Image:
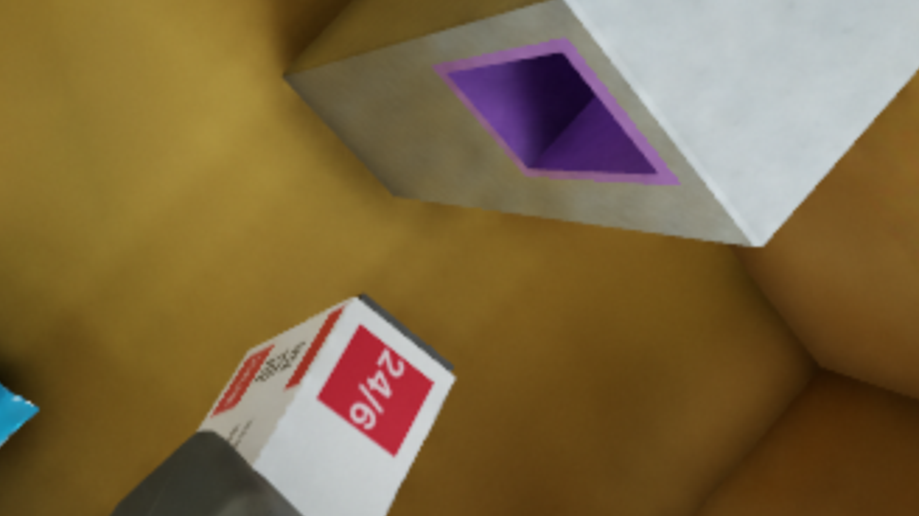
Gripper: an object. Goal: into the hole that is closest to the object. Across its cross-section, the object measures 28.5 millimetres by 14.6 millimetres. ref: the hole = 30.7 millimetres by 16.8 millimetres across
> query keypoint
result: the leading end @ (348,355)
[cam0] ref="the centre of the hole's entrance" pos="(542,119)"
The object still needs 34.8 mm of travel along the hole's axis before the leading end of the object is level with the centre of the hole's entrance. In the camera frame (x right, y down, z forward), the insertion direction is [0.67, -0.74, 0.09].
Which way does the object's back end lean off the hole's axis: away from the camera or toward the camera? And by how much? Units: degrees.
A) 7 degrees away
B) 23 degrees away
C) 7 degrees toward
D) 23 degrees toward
D

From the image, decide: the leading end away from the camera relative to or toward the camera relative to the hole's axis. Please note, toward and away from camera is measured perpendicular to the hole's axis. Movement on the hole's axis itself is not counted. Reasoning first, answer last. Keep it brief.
Leading end at (348,355), hole at (542,119)
Gap along the axis ≈ 34.8 mm
Pushed straight in, it lands at (542,144)
Its miss has a component of 18.9 px away from the camera
Scale that way ≈ 2.91 px/mm
Offset = 18.9 / 2.91 = 6.5 mm
Final answer: Away

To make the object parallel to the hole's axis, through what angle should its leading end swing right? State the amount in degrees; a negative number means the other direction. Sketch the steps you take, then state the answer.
Leading end at (348,355)
10 mm back along its center line: (308,424)
If it were straight, that would be at (291,418)
The difference has a component of 16.5 px right
At about 8.66 px/mm, that's 16.5 / 8.66 = 1.9 mm
Its back end leans asin(1.9 / 10) = 11° that way, so its leading end points left
Final answer: 11

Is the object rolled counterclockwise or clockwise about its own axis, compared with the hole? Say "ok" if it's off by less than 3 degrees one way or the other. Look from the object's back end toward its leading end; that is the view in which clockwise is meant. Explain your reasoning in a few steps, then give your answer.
Across its leading end, its midline runs from (300,318) to (394,391)
Matched to the hole, that would run from (303,317) to (391,392)
So it's rolled about 5° counterclockwise
Final answer: Counterclockwise
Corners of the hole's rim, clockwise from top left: (446,73), (562,51), (659,175), (528,169)
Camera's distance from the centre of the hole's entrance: 12.0 cm
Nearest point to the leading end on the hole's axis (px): (337,342)
